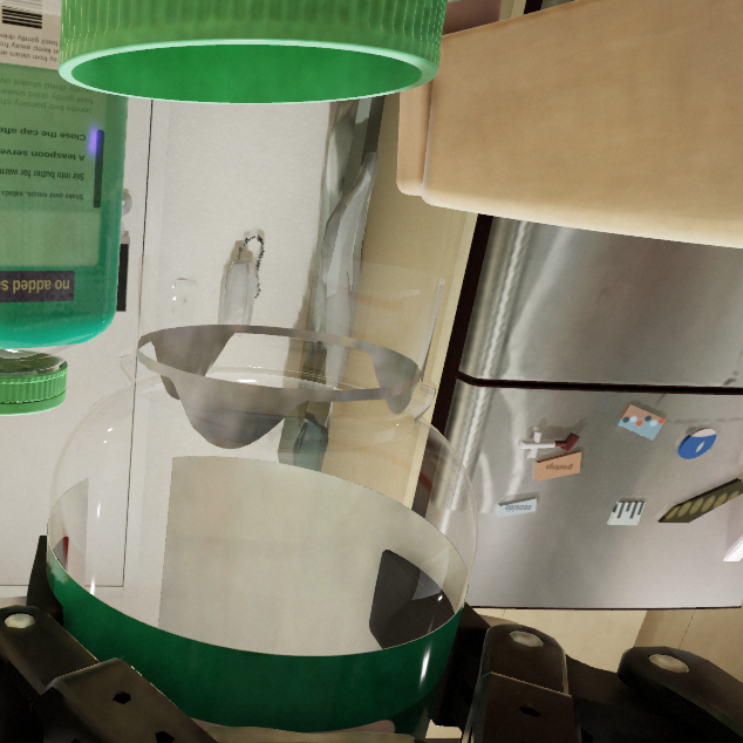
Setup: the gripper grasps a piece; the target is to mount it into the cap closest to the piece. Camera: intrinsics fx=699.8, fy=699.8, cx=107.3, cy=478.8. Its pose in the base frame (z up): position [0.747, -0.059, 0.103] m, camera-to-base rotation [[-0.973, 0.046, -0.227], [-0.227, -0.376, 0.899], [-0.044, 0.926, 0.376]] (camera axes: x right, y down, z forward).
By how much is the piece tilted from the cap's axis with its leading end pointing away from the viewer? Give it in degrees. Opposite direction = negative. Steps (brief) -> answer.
If it were straight, the piece would be seen about 94° from end-on
It's seen about 96° from end-on
Its rear end leans 96 - 94 = 2° away from the viewer, so its leading end points toward the viewer
Answer: -2
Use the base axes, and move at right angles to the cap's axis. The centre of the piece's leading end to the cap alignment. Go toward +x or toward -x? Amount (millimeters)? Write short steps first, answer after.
Move to the right ≈ -10.9 mm, along [-0.91, -0.42, 0.00]
Move away from the viewer ≈ 4.3 mm, along [-0.42, 0.91, 0.00]
x: -10.9 × -0.91 + 4.3 × -0.42 = 8.1 mm
Answer: 8.1 mm +x
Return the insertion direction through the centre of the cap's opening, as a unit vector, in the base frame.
[0.00, 0.00, -1.00]
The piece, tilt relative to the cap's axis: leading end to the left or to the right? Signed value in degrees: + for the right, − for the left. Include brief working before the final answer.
Leading end at [285, 267]
50 mm back along its center line: [248, 527]
If it were straight, that would be at [249, 530]
The difference has a component of 1.0 px to the left
At about 5.15 px/mm, that's 1.0 / 5.15 = 0.2 mm
Its rear end leans asin(0.2 / 50) = 0° that way
Answer: 0
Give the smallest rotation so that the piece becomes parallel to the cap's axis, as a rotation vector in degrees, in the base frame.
[1, 0, 0]
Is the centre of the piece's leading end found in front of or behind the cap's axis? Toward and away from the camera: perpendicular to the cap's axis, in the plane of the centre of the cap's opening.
In front
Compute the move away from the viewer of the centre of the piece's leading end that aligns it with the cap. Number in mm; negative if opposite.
4.3
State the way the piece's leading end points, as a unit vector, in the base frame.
[0.01, -0.02, -1.00]
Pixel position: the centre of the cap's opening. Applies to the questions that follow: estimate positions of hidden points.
[240, 76]
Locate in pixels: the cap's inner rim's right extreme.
[419, 80]
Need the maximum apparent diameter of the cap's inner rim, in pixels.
353
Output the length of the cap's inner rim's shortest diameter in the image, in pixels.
58
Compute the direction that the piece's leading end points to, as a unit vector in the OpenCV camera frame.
[0.04, -0.92, -0.40]
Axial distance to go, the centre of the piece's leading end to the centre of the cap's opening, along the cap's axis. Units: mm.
28.9 mm
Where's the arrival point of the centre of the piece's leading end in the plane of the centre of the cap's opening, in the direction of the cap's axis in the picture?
[310, 73]
